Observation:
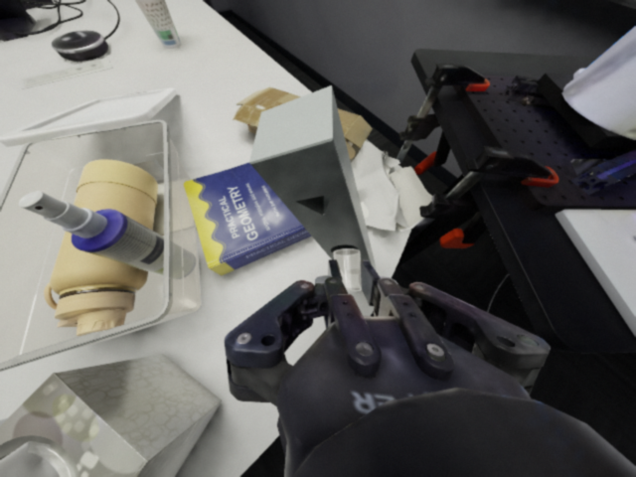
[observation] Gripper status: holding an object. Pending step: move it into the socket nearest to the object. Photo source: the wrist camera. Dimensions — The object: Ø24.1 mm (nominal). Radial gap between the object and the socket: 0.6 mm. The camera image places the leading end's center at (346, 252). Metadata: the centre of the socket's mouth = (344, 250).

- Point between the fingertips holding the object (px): (347, 269)
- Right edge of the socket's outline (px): (358, 249)
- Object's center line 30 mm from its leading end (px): (348, 285)
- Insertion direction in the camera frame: [0.02, -0.90, 0.43]
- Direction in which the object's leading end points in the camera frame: [0.01, -0.94, 0.33]
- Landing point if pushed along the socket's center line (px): (346, 250)
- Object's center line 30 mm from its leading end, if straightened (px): (348, 285)
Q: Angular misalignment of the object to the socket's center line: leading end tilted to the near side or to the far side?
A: Near side
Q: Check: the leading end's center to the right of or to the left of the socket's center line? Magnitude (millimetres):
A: Right, 2.1 mm
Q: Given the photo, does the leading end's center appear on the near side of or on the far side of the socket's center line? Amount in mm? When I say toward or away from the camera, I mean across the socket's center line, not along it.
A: Can't tell exactly from this view: somewhere between 5.0 mm to the near side and 6.0 mm to the far side. I'd look again from closer, or from another side.
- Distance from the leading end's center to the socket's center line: 2.1 mm
